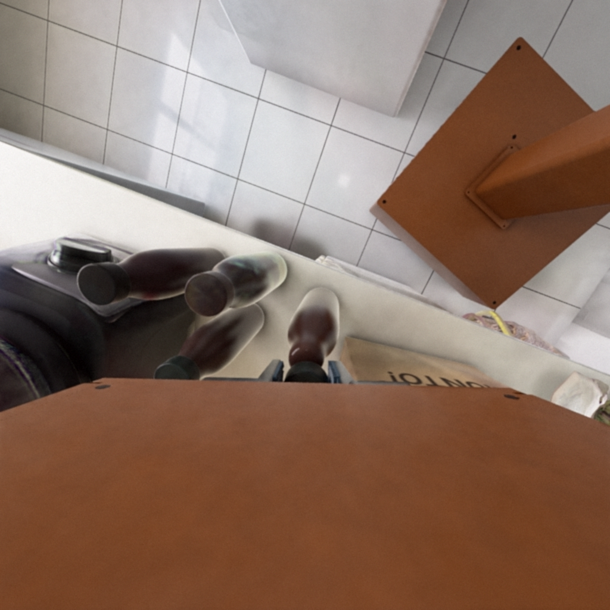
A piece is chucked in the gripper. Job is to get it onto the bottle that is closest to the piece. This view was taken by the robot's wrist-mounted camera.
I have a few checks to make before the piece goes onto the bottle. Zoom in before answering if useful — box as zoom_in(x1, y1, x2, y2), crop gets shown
zoom_in(260, 320, 370, 430)
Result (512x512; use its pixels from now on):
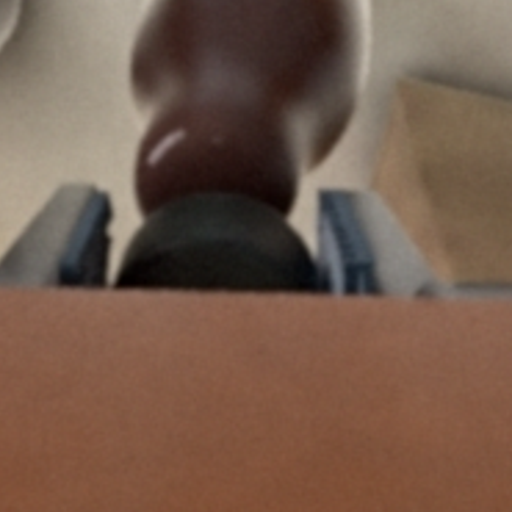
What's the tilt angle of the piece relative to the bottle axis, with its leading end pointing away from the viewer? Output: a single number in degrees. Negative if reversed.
1
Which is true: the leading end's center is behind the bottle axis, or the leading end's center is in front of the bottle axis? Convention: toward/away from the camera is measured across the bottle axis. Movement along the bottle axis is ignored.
Behind
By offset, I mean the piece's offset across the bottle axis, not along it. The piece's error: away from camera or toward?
Away from the camera.
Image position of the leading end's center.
(219, 285)
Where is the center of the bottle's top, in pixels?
(210, 201)
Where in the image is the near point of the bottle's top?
(224, 139)
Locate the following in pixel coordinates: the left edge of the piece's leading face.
(120, 260)
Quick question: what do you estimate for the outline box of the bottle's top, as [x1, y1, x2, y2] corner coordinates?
[142, 137, 277, 262]
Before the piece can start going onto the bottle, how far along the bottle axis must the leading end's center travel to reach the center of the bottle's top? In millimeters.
3.2 mm
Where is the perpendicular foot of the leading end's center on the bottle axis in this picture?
(207, 210)
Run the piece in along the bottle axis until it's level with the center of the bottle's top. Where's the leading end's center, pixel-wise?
(221, 274)
